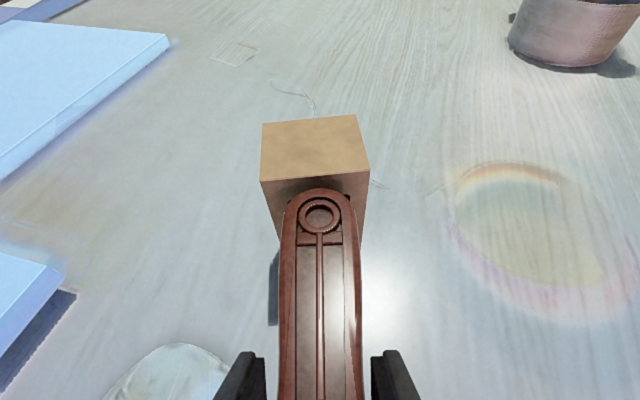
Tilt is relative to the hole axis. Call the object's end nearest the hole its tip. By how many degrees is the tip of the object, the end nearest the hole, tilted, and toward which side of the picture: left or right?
4.7° to the right
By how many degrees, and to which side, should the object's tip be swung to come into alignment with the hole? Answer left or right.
4.7 degrees, left
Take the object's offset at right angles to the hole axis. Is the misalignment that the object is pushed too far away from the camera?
No
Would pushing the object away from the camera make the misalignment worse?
No
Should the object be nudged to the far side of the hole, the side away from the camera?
Yes
